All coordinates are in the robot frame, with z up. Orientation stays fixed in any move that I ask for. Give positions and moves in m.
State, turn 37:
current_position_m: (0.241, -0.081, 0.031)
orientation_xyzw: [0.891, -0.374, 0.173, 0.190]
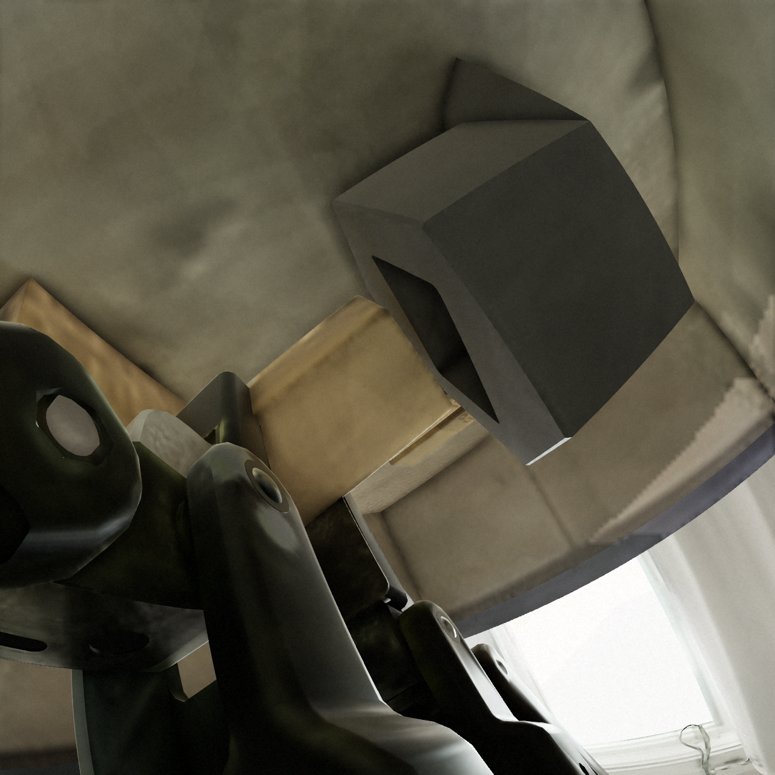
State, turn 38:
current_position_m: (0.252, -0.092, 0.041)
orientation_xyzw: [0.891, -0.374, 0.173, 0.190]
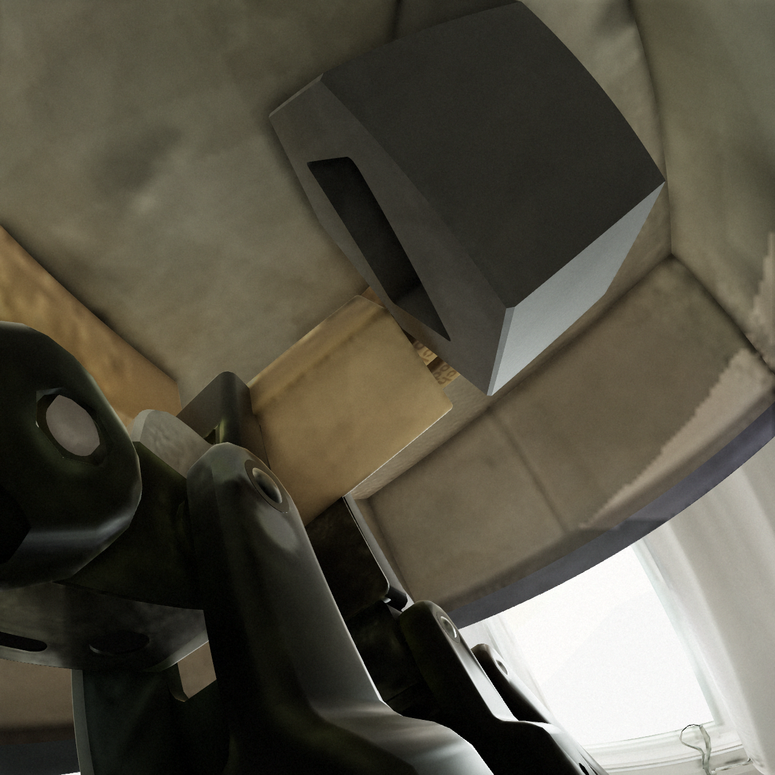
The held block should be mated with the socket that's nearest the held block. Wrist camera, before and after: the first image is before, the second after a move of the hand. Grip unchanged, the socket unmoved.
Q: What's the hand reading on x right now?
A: 0.252 m
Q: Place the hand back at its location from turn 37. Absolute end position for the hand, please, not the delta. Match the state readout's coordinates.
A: (0.241, -0.081, 0.031)
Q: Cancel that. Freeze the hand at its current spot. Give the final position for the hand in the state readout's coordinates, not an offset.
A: (0.252, -0.092, 0.041)
